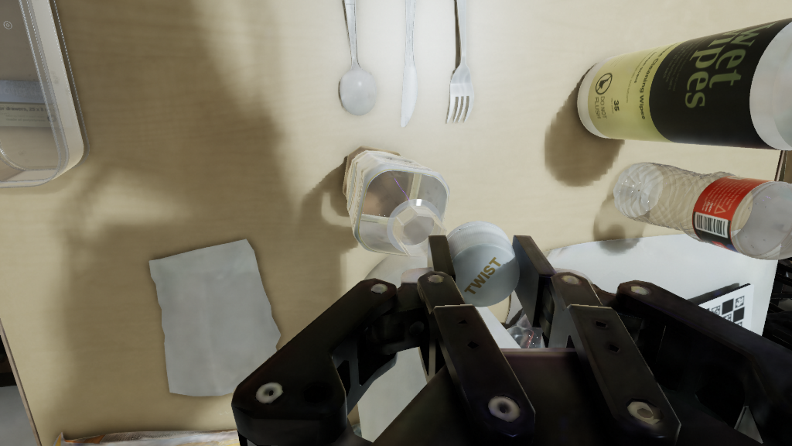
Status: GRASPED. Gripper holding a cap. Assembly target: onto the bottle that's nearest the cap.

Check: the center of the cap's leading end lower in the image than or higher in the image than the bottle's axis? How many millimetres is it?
1.8 mm higher
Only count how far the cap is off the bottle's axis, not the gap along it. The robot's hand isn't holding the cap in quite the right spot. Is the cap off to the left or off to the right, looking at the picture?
It's off to the right.
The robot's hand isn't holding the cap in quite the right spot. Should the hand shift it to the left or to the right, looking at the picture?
It should shift it to the left.
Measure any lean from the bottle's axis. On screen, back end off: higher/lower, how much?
Lower, 6°
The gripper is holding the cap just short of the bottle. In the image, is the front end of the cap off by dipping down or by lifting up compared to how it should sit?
up
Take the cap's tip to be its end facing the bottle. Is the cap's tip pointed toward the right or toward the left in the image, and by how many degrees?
Toward the right, 11°
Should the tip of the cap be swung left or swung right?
It should be swung left.
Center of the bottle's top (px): (423, 237)
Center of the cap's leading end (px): (474, 253)
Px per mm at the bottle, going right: 1.9
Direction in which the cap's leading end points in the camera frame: [0.02, -0.36, 0.93]
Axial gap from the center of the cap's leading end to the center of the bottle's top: 33.5 mm
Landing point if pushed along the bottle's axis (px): (451, 232)
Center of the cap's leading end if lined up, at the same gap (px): (441, 259)
